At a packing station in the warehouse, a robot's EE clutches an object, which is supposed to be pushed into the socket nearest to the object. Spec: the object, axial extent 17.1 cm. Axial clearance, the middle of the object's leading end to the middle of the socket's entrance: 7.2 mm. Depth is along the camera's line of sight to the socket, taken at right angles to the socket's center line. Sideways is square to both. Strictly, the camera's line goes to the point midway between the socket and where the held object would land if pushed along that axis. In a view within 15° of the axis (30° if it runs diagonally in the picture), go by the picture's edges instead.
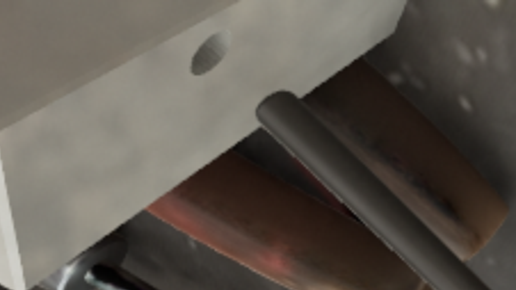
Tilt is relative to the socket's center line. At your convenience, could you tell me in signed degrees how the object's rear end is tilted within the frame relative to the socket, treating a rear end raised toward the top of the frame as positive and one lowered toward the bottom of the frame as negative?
-8°

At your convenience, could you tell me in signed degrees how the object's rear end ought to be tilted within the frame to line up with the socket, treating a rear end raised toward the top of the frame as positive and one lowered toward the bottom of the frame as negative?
+8°

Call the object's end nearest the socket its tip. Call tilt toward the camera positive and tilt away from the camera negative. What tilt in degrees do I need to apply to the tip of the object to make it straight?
+6°

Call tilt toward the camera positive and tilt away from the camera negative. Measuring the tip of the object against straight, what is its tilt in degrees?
-6°

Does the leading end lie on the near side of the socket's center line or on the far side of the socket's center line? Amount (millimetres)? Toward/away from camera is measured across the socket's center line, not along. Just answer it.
4 mm to the near side

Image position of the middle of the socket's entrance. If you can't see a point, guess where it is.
[211, 53]

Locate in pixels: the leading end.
[271, 102]

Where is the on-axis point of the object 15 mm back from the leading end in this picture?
[387, 219]

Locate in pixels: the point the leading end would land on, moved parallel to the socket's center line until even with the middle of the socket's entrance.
[197, 43]

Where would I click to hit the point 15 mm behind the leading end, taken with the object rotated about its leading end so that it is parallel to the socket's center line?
[402, 208]
